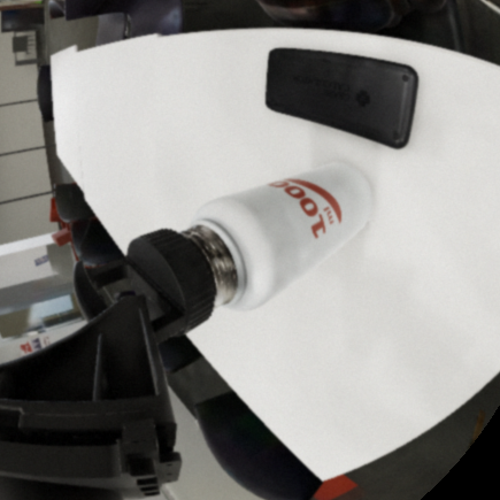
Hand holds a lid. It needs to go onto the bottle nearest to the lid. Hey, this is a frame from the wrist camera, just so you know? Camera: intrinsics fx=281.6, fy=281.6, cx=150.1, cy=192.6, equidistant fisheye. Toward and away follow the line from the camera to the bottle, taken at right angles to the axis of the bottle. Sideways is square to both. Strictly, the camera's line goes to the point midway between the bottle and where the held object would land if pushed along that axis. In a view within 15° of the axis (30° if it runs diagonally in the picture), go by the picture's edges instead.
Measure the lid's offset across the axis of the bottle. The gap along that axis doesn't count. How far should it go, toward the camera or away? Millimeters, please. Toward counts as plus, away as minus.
-4.7 mm

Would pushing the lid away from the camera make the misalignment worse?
No

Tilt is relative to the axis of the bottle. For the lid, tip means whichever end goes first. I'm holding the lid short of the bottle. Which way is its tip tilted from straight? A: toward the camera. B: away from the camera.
B
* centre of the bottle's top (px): [190, 273]
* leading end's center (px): [179, 276]
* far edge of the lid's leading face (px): [159, 284]
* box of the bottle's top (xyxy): [167, 233, 217, 311]
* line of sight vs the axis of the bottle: 62°
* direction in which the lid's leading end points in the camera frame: [0.84, -0.24, 0.49]
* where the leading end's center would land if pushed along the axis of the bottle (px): [192, 271]
